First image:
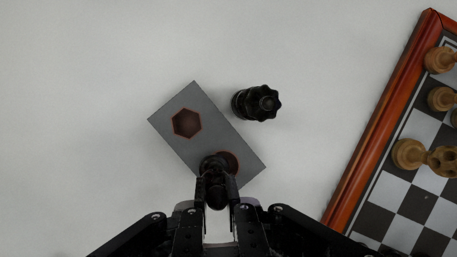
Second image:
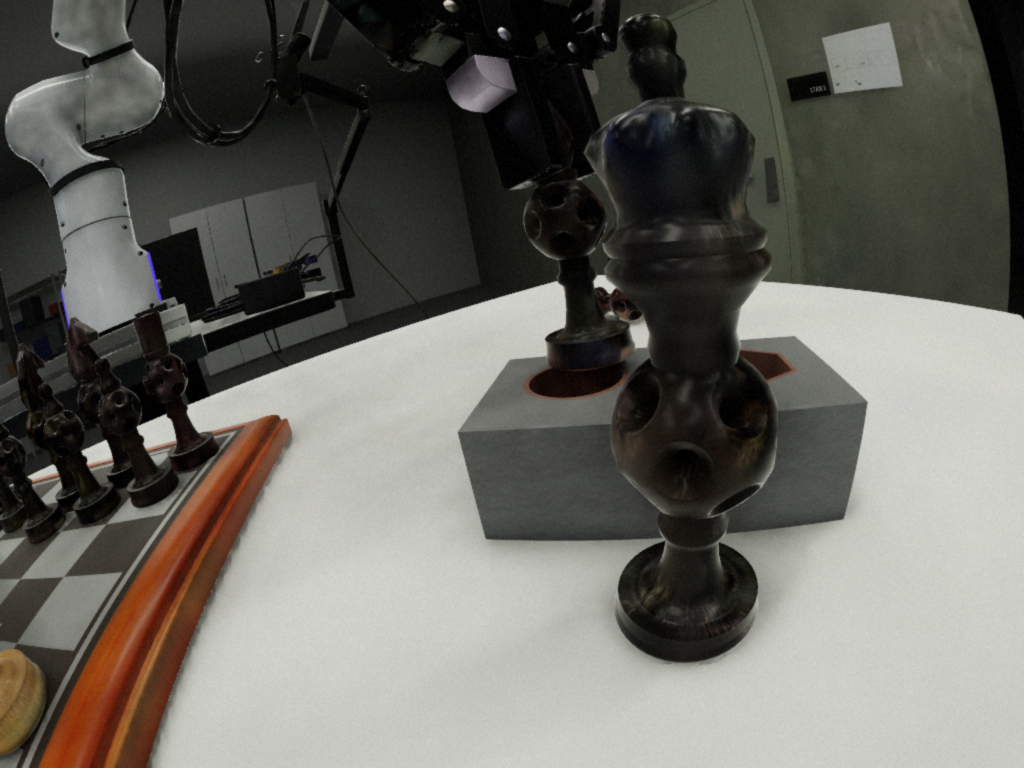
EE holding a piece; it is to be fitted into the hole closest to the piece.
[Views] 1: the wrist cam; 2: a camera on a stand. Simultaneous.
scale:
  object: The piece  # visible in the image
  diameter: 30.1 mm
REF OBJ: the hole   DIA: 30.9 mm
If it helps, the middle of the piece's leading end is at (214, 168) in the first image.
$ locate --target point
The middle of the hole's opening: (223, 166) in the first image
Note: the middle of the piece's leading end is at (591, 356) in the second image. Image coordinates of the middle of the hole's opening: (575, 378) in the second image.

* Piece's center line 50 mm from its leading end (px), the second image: (563, 207)
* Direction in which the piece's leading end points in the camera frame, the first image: [-0.07, -0.14, 0.99]
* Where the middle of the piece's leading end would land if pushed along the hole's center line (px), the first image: (214, 167)
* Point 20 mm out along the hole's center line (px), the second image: (567, 318)
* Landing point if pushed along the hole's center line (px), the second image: (593, 369)

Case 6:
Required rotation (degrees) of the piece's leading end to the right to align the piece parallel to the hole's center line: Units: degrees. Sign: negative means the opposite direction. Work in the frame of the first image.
0
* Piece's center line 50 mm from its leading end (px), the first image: (214, 187)

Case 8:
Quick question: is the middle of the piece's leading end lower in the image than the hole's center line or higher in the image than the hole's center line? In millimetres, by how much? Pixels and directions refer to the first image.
Lower, 0.6 mm

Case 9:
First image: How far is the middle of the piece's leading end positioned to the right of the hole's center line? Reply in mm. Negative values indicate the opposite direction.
-9.0

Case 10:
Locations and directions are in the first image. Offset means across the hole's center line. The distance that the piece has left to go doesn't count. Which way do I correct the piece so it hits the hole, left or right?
right
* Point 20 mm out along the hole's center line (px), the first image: (224, 171)
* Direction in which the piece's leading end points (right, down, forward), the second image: [0.21, 0.93, 0.30]
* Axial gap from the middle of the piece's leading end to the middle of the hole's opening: 4.4 mm

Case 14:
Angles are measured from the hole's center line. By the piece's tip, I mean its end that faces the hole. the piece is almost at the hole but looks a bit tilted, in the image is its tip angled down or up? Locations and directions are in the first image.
its tip is angled up.

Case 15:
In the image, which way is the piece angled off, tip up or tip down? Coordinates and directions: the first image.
Tip up

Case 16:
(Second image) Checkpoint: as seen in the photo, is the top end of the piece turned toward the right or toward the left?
left

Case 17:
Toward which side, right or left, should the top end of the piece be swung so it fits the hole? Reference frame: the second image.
right

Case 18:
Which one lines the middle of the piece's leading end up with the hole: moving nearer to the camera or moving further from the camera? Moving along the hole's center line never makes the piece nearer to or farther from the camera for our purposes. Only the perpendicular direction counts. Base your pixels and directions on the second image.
Nearer
